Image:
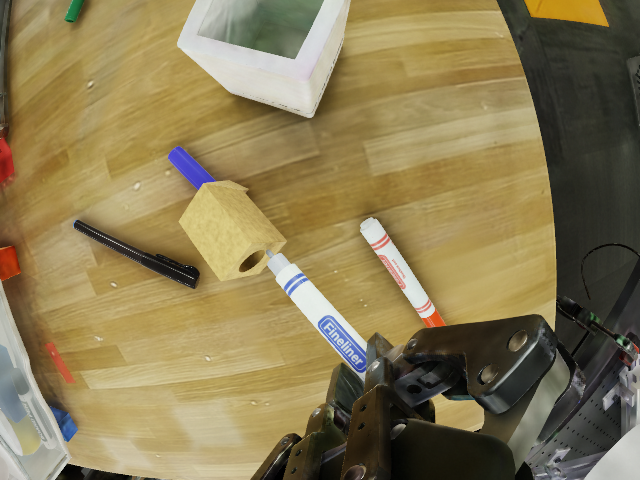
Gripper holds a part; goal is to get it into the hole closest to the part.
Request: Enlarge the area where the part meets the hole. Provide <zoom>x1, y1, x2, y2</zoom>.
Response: <zoom>190, 190, 330, 330</zoom>
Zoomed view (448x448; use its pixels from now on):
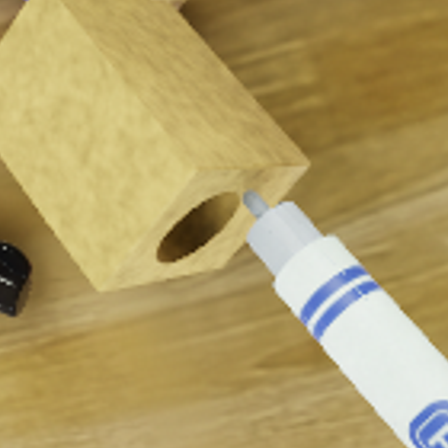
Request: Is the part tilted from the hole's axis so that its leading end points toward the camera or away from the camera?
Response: away
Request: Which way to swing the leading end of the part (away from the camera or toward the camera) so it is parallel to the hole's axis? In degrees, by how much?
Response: 5° toward
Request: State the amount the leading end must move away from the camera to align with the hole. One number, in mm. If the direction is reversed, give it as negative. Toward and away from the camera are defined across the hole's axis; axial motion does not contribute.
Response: 1.0
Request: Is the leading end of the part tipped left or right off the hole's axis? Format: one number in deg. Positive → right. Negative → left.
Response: 1
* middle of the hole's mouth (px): [198, 228]
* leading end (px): [245, 192]
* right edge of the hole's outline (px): [239, 194]
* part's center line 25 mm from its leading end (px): [331, 293]
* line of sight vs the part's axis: 65°
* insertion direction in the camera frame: [-0.66, -0.71, 0.25]
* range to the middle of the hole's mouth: 18.1 cm
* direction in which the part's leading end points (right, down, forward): [-0.65, -0.68, 0.33]
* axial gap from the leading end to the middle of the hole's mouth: 0.9 mm
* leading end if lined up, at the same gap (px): [201, 231]
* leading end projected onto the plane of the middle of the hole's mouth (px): [242, 188]
